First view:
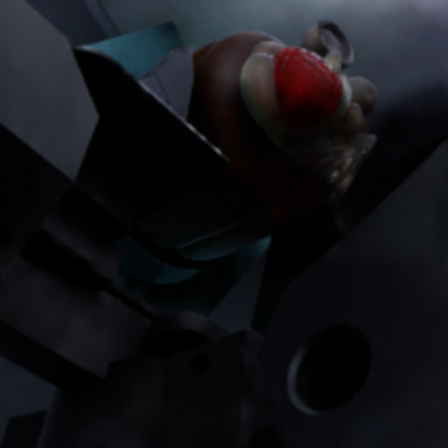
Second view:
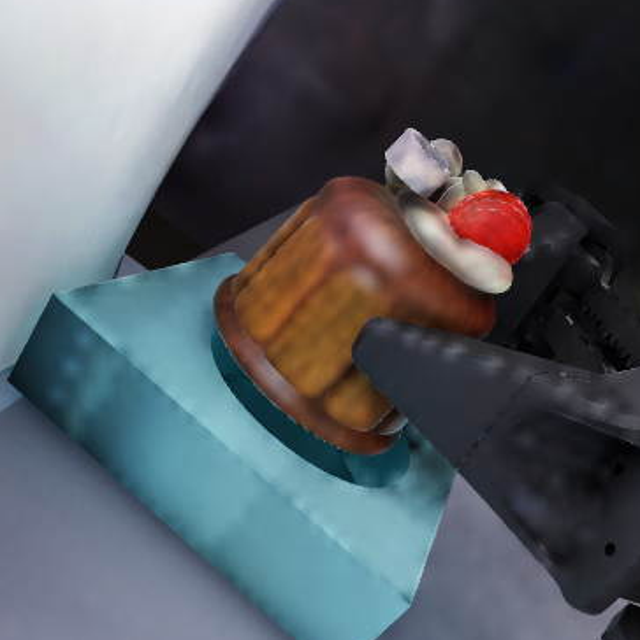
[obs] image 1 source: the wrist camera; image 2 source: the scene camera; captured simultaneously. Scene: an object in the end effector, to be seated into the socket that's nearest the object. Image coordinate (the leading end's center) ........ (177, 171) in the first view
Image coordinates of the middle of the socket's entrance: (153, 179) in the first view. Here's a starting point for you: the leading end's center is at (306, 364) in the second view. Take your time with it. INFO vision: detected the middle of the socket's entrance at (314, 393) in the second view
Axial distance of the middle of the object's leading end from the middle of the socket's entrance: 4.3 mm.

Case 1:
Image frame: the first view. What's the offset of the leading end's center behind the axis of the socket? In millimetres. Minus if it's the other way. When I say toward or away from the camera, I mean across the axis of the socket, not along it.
7
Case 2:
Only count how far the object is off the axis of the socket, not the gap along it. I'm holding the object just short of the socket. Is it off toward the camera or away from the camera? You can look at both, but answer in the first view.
It's off away from the camera.
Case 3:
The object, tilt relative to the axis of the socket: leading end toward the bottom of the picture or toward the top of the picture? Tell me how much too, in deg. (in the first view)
Up, 0.3 degrees
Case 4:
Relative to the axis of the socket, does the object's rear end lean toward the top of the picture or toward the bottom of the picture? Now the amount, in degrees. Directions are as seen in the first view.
Down, 0.3 degrees
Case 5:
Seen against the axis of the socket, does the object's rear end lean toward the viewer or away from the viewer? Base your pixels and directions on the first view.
Toward
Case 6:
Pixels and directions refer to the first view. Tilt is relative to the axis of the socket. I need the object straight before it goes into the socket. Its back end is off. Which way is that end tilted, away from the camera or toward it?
Toward the camera.
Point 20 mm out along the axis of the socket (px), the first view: (200, 157)
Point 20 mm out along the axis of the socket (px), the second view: (358, 339)
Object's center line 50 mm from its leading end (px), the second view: (434, 225)
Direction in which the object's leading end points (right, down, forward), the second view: [-0.61, 0.66, 0.44]
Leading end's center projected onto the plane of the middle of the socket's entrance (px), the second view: (297, 376)
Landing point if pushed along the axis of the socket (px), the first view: (167, 175)
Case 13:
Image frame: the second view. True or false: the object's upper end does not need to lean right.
true
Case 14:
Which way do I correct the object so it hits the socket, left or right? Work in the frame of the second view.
right
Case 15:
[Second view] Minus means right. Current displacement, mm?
7 mm
